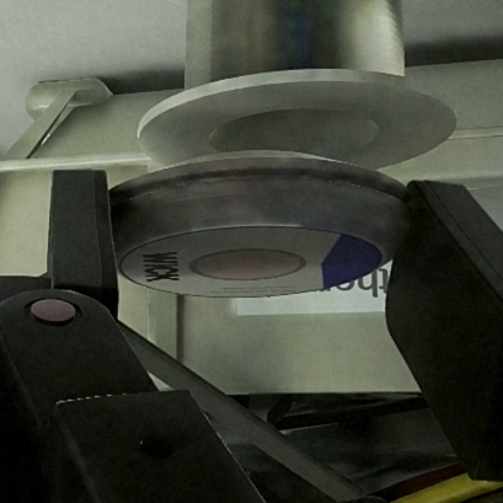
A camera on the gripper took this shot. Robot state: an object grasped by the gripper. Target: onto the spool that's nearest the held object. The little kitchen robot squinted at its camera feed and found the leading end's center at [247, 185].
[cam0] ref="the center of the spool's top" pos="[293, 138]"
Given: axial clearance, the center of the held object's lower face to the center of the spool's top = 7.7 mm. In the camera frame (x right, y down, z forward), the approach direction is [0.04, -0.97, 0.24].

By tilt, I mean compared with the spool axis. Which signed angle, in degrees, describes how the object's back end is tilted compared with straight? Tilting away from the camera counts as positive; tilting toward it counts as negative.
-4°

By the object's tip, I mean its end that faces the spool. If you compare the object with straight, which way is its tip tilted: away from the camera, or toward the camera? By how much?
Away from the camera, 4 degrees

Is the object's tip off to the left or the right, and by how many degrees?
The left, 2°

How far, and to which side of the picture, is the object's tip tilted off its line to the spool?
2° to the left

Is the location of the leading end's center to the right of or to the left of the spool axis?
left

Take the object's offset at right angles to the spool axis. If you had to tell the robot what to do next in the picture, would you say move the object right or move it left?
I'd say move it right.

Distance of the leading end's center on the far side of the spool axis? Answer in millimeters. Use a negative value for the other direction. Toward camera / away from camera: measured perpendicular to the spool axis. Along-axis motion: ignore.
-3.3
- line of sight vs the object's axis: 70°
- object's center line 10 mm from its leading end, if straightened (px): [247, 256]
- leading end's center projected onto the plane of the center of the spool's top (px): [246, 131]
